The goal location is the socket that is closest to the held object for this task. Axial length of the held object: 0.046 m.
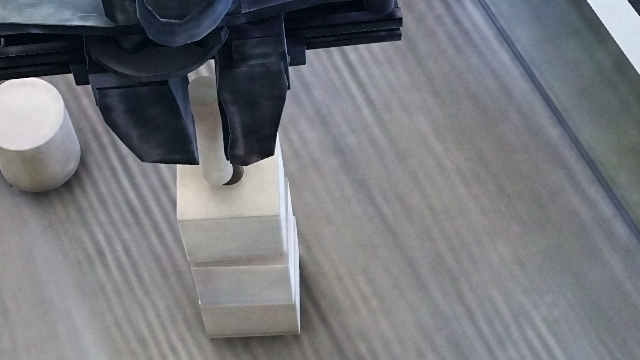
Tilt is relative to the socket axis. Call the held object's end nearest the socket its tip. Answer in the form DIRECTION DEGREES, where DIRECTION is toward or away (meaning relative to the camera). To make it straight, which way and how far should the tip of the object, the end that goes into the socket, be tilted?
toward 3
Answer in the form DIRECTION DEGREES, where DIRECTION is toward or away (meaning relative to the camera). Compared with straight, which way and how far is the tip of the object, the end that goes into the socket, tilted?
away 3
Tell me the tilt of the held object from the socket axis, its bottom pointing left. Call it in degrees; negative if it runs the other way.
1
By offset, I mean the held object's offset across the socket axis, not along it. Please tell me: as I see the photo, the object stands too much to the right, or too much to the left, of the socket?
Too much to the left
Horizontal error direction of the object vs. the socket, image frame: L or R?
L
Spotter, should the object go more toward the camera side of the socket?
No
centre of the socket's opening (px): (227, 170)
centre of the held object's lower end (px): (217, 172)
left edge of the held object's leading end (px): (202, 175)
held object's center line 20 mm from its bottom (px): (211, 138)
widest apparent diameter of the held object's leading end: 31 px
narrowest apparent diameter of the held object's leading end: 27 px
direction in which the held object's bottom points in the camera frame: [0.01, 0.44, 0.90]
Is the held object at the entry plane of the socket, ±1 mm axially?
no
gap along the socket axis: 4.0 mm
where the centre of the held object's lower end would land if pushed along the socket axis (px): (218, 179)
